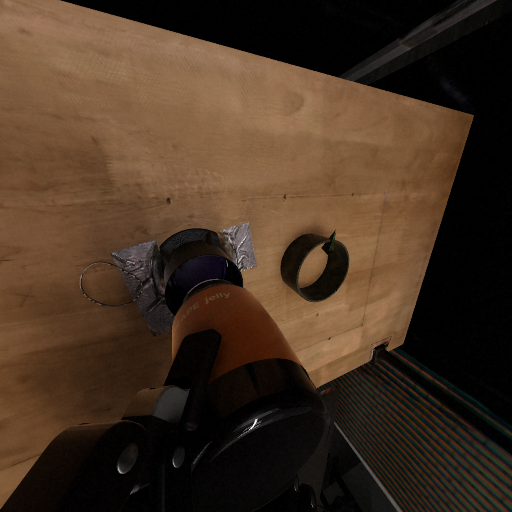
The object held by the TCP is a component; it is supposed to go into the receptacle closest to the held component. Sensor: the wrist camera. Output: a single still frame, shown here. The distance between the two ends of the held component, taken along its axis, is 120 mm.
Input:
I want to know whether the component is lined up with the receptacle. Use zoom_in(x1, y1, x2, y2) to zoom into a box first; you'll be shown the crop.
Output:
zoom_in(0, 212, 300, 512)
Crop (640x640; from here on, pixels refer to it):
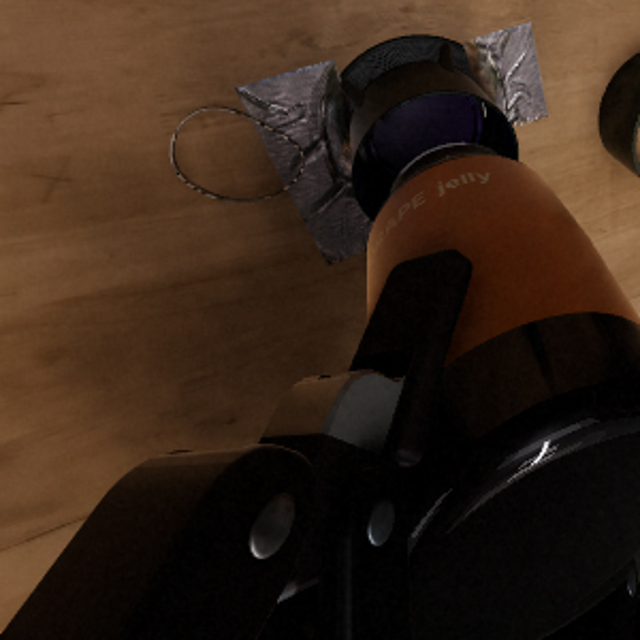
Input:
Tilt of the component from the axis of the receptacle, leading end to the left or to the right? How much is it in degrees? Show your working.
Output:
Leading end at [455, 200]
50 mm back along its center line: [480, 284]
If it were straight, that would be at [488, 277]
The difference has a component of 10.0 px to the left
At about 3.14 px/mm, that's 10.0 / 3.14 = 3.2 mm
Its tail end leans asin(3.2 / 50) = 4° that way, so its leading end points to the right
Answer: right, 4°
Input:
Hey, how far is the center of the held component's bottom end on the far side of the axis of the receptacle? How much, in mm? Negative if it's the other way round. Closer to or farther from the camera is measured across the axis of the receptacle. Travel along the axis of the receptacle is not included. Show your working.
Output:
Leading end at [455, 200], receptacle at [442, 169]
Gap along the axis ≈ 23.7 mm
Pushed straight in, it lands at [444, 174]
Its miss has a component of 6.0 px further from the camera
Scale that way ≈ 1.78 px/mm
Offset = 6.0 / 1.78 = 3.4 mm
Answer: 3.4
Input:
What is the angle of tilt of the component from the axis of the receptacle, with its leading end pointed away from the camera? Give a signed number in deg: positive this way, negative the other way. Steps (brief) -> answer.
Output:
If it were straight, the component would be seen about 34° from end-on
It's seen about 35° from end-on
Its tail end leans 35 - 34 = 1° further from the camera, so its leading end points nearer to the camera
Answer: -1
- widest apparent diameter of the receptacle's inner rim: 164 px
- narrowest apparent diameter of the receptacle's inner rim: 137 px
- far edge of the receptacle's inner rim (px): [467, 227]
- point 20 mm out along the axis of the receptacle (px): [451, 189]
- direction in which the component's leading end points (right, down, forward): [-0.36, -0.34, 0.87]
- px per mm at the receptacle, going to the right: 2.2
